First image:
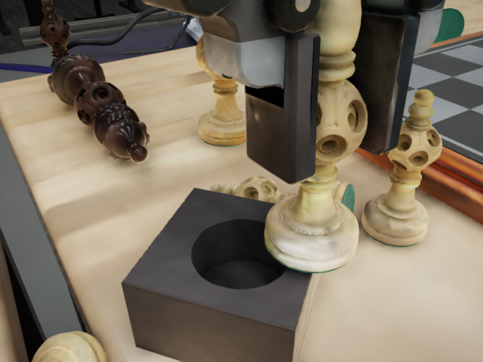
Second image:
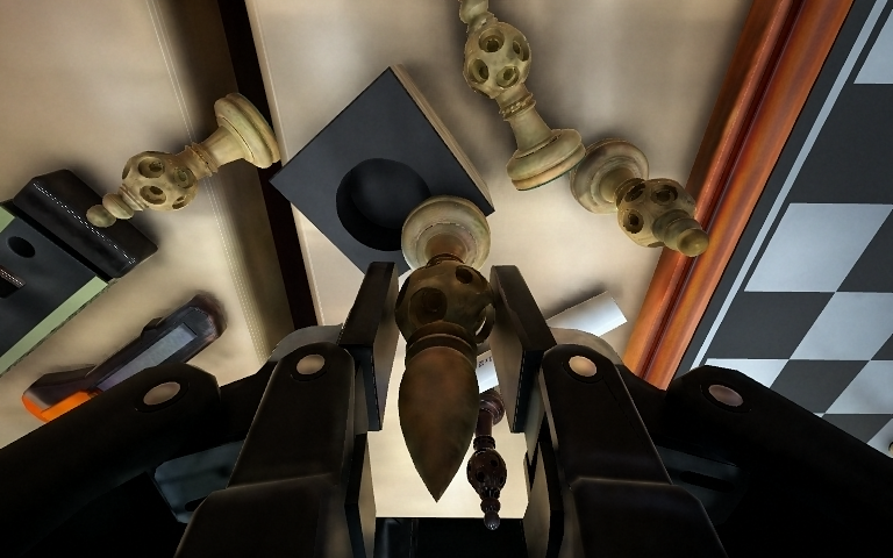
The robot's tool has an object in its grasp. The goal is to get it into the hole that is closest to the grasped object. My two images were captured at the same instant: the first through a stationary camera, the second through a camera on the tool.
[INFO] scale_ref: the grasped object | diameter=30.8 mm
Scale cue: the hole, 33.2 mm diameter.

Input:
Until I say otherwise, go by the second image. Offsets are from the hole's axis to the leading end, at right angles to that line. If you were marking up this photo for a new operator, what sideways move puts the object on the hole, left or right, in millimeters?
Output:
Left, 22.5 mm
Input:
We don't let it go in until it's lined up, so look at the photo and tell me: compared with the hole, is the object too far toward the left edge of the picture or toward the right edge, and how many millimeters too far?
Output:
Toward the right edge, 22.5 mm
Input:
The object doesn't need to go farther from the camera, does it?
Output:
No, it doesn't.
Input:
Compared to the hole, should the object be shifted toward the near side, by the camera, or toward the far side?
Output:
Toward the near side, 5.1 mm.
